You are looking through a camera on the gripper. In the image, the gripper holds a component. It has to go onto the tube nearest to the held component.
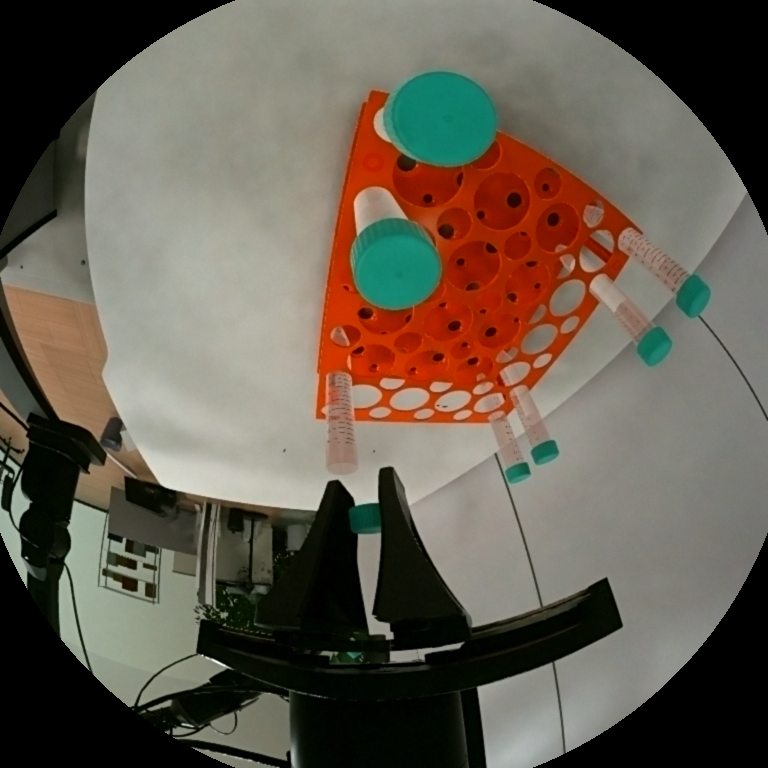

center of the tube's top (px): (342, 469)
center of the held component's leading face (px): (370, 509)
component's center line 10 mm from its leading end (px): (373, 529)
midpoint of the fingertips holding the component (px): (367, 484)
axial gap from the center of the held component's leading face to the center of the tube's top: 23.3 mm
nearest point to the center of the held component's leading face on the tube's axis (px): (345, 512)
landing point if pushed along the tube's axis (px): (366, 465)
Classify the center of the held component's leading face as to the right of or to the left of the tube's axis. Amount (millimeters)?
12.4 mm right
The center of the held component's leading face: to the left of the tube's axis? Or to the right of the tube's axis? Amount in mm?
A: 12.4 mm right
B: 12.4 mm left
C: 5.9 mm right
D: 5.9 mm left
A
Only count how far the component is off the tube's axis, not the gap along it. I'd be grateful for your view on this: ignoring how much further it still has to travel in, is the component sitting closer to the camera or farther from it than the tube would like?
closer
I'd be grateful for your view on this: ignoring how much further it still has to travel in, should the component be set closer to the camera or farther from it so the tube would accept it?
farther
